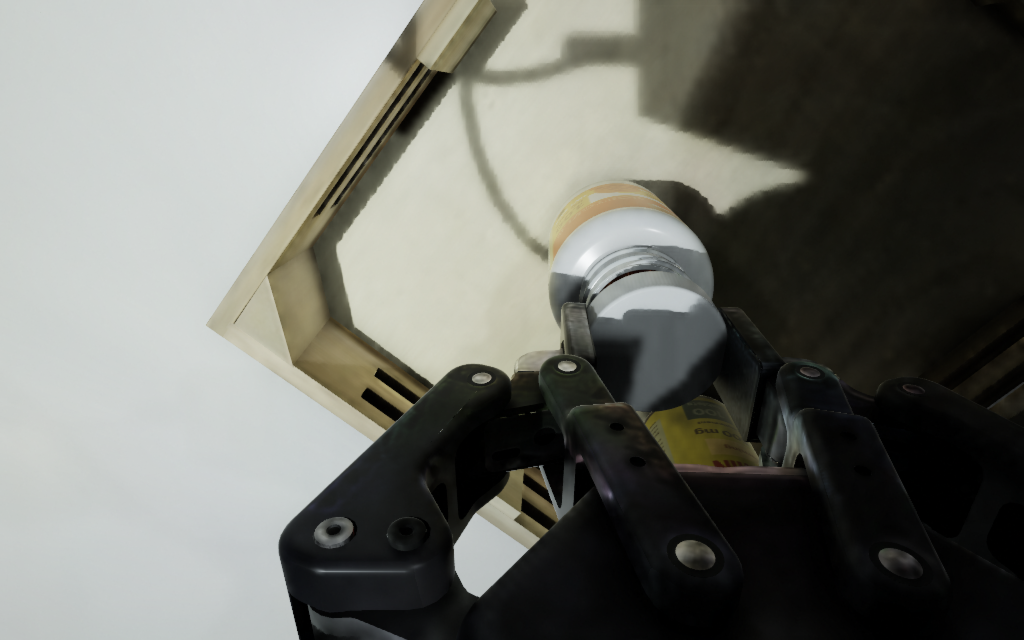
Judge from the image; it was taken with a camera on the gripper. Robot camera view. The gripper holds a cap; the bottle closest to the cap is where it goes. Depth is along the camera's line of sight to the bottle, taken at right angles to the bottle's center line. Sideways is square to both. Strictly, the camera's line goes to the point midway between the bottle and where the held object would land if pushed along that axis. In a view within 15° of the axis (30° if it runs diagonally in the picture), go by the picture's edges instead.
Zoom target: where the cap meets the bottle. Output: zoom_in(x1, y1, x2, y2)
zoom_in(520, 210, 750, 440)
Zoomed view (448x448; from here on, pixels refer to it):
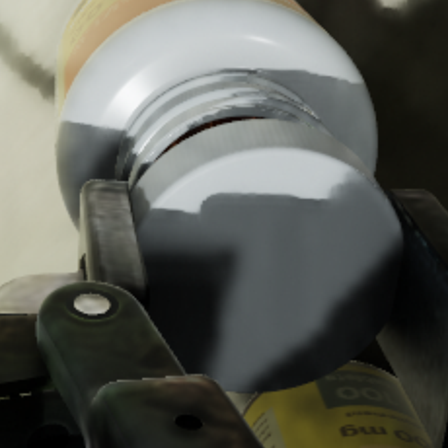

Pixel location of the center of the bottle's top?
(238, 213)

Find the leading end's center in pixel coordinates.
(249, 243)

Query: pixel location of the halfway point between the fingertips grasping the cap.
(245, 244)

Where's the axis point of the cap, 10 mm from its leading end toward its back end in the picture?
(262, 275)

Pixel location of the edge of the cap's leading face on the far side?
(291, 345)

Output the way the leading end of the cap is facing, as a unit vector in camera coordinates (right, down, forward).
[0.02, -0.44, 0.90]

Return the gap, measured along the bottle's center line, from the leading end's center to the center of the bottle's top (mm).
8.3

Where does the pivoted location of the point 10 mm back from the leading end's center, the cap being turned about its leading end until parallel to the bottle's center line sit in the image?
(260, 270)

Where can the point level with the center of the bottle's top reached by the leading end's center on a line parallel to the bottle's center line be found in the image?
(240, 222)

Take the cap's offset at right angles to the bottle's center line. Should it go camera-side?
Yes.

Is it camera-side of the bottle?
No.

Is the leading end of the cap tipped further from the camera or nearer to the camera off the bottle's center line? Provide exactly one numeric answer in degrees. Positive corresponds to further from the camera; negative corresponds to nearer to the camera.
-5

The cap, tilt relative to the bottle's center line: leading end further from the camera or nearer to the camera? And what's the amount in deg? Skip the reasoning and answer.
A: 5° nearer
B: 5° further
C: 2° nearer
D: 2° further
A
